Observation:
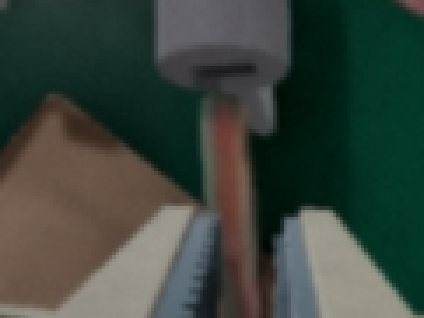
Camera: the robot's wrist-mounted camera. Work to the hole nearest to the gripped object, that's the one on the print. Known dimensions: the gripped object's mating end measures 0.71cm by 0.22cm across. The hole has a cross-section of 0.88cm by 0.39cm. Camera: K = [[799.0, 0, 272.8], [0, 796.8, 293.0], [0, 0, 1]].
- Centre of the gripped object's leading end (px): [220, 91]
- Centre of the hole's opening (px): [223, 70]
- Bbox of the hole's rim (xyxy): [187, 63, 258, 78]
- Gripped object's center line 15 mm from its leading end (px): [232, 199]
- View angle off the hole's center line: 70°
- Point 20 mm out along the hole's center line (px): [224, 217]
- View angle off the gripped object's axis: 72°
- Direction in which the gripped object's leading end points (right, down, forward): [-0.11, -0.99, 0.06]
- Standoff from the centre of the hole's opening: 2.2 mm
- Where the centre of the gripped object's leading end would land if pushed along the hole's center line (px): [220, 75]
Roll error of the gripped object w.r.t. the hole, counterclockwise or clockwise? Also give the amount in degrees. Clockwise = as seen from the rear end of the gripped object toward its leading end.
Can't tell exactly from this view: somewhere between 6° clockwise and 26° counterclockwise. I'd look again from closer, or from another side.
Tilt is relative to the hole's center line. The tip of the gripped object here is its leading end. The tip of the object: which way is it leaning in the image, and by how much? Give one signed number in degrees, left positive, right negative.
6°
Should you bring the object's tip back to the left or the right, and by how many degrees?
The right, 6°
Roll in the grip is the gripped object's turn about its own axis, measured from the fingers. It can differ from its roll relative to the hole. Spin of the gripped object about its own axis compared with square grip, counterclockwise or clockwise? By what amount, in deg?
Hard to tell from this view: somewhere between 3° counterclockwise and 34° counterclockwise. I'd look again from closer, or from another side.
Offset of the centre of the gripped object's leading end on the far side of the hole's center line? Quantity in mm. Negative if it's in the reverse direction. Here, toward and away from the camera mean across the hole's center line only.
1.7
